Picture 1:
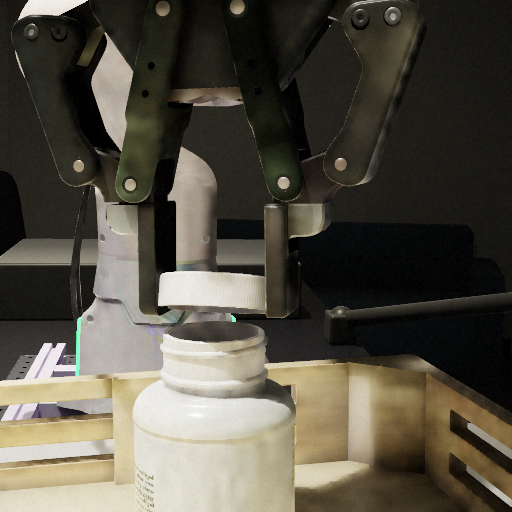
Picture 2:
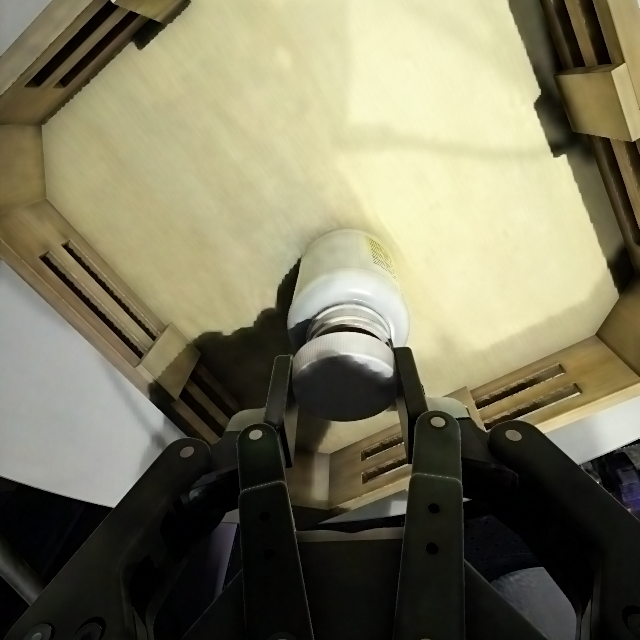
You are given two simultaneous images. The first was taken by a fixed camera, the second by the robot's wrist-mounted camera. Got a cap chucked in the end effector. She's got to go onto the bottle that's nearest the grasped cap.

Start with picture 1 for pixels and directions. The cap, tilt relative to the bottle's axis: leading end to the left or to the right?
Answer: left
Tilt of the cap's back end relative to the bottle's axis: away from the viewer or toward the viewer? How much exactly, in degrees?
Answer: 14.3° away
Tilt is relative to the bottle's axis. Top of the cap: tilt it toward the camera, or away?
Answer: Toward
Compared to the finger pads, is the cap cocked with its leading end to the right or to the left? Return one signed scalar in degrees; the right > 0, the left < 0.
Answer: -0.2
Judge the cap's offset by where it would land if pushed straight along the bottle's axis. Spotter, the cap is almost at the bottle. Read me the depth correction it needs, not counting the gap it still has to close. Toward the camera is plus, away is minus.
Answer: -2.5 mm
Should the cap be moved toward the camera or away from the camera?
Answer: away from the camera
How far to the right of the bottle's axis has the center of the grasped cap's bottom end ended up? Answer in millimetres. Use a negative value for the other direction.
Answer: +1.3
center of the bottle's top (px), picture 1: (213, 331)
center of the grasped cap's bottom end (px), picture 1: (217, 309)
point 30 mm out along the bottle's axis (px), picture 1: (213, 245)
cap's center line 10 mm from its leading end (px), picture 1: (218, 280)
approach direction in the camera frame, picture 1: [0.00, 0.99, 0.14]
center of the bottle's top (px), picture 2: (349, 361)
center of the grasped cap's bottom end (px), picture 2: (344, 368)
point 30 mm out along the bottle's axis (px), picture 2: (350, 409)
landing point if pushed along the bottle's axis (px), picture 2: (344, 357)
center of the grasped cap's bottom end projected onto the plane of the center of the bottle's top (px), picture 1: (217, 332)
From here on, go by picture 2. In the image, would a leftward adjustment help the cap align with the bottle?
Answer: No
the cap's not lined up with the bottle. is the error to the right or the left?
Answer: to the left
